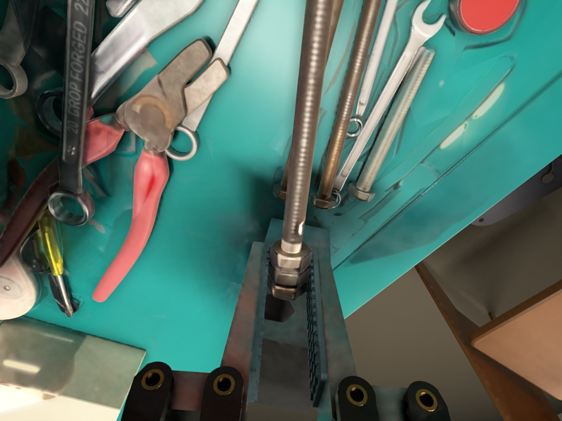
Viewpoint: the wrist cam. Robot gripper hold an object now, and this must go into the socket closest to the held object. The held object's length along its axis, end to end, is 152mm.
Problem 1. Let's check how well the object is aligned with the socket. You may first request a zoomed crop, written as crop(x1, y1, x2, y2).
crop(170, 50, 490, 370)
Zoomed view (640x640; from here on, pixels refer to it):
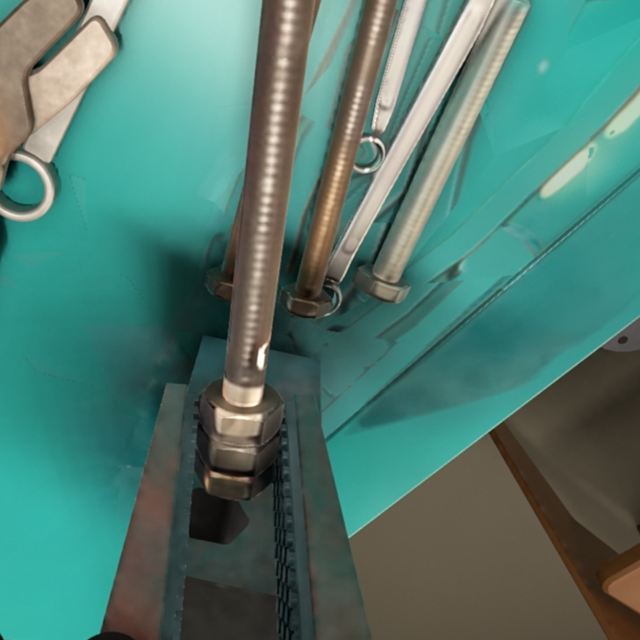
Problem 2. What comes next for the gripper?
Tilt the object's rear end 6° right and 3° toward the camera, pivoting on its leading end. Move the object 3 mm left and 10 mm away from the camera. Then guide it straight in.
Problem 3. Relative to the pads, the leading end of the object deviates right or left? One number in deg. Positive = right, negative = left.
0
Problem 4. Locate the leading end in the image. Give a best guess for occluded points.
(232, 476)
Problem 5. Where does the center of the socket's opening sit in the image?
(211, 514)
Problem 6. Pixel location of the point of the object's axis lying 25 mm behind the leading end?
(243, 386)
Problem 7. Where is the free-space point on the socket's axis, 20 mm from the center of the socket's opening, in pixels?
(224, 458)
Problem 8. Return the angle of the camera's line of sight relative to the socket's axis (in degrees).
44
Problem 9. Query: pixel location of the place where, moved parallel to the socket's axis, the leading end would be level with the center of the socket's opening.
(215, 547)
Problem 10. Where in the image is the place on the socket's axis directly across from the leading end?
(227, 446)
